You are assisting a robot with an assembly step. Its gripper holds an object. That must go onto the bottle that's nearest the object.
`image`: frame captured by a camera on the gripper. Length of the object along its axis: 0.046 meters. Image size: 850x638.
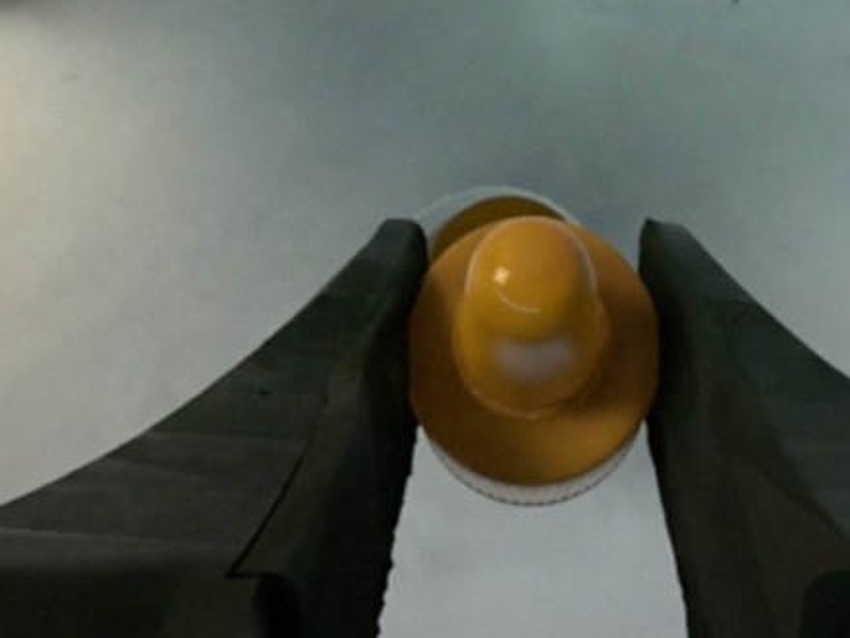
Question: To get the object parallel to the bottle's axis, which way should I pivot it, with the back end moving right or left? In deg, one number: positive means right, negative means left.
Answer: 4
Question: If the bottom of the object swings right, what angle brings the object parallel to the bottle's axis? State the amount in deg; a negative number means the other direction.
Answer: -4
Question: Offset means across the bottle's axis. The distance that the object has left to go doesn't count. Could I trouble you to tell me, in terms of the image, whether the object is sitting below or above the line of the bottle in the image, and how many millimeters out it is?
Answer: Below, 13.7 mm
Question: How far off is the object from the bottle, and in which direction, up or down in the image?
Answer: 13.7 mm down
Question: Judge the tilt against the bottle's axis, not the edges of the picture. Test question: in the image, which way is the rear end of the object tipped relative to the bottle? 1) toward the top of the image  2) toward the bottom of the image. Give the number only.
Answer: 1
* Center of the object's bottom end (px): [531, 374]
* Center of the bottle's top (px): [508, 277]
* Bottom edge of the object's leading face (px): [531, 507]
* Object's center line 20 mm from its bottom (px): [531, 337]
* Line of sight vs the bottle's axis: 7 deg
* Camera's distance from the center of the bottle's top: 13.6 cm
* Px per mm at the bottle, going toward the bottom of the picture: 6.8
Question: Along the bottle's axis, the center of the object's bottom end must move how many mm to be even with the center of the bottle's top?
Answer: Hard to tell from nearly end-on: probably 5 to 20 mm. A side view would help.
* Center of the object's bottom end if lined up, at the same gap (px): [513, 267]
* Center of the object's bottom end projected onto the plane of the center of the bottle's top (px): [524, 374]
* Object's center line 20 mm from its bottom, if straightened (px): [545, 373]
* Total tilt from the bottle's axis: 12 deg
